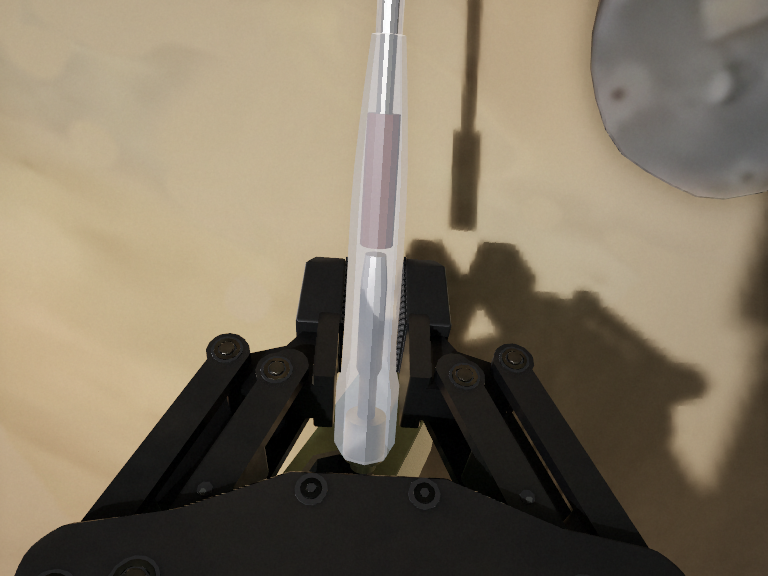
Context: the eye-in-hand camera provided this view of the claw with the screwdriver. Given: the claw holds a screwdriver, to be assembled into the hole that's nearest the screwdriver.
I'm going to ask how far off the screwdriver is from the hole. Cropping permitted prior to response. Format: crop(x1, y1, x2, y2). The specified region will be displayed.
crop(200, 266, 510, 576)
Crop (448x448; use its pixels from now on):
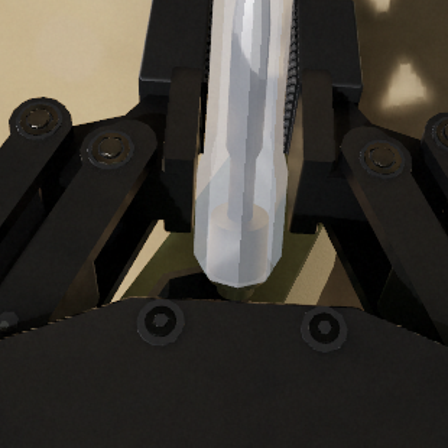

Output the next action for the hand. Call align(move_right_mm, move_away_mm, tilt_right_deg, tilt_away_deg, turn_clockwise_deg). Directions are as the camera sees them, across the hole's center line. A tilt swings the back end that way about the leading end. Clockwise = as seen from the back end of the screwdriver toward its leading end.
align(-5.6, 2.2, 3, -8, 0)

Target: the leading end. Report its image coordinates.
(235, 291)

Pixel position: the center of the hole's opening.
(199, 303)

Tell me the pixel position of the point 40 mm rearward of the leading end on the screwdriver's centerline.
(249, 61)

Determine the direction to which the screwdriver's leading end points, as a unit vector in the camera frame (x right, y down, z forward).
[-0.06, 0.94, 0.32]

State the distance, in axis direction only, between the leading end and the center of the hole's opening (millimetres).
5.5 mm

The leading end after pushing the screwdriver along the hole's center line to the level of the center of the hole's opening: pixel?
(232, 317)

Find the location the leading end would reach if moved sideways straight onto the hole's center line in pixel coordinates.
(202, 278)

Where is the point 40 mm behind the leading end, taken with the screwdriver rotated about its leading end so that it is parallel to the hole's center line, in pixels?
(264, 78)
